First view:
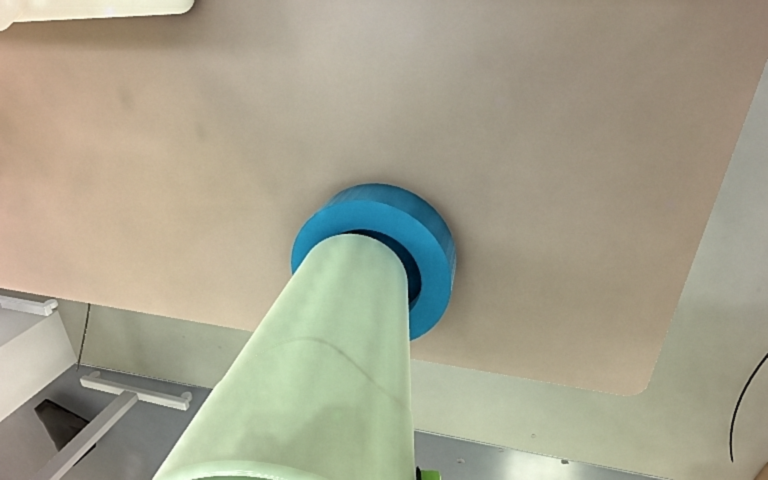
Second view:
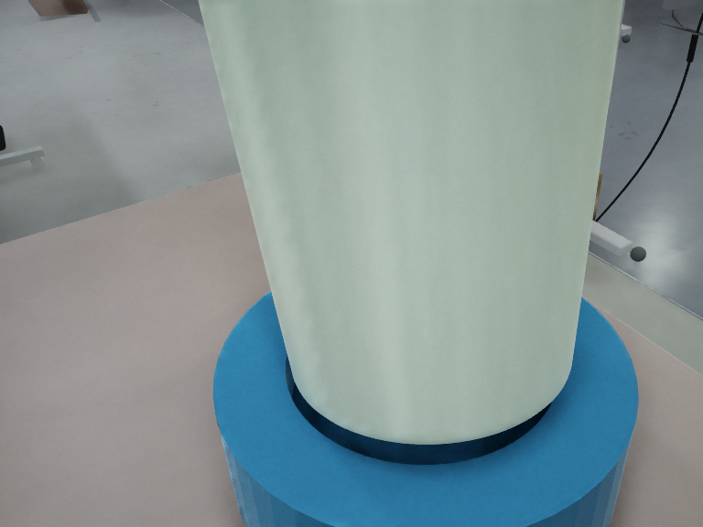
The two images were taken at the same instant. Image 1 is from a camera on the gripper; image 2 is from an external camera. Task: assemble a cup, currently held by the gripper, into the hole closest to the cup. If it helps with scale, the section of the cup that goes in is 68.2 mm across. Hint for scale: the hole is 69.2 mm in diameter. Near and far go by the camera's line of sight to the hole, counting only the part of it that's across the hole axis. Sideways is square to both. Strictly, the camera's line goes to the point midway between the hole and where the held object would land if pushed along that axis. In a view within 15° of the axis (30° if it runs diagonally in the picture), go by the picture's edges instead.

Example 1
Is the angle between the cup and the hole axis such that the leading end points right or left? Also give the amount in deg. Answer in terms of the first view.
8 degrees left
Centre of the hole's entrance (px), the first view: (367, 278)
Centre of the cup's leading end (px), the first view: (354, 279)
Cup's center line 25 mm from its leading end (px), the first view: (347, 303)
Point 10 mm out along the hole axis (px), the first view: (363, 286)
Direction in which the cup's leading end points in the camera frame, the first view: [0.09, -0.46, 0.89]
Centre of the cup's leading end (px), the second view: (429, 356)
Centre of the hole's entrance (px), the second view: (419, 356)
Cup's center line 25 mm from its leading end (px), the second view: (423, 265)
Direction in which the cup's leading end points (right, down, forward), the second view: [0.11, 0.89, 0.44]
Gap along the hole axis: 6.3 mm
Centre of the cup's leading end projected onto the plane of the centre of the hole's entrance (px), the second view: (429, 375)
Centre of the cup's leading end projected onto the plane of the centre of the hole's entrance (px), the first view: (357, 274)
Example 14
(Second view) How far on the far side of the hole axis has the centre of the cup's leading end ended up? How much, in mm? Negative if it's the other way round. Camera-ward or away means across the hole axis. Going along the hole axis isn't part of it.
-6.8
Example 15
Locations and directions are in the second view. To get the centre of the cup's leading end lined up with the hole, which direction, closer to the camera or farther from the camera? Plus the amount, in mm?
6.8 mm farther
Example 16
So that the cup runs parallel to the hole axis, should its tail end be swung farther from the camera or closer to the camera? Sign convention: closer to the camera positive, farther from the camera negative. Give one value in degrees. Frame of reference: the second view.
8
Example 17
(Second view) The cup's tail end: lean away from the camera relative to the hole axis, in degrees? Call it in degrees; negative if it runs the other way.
8
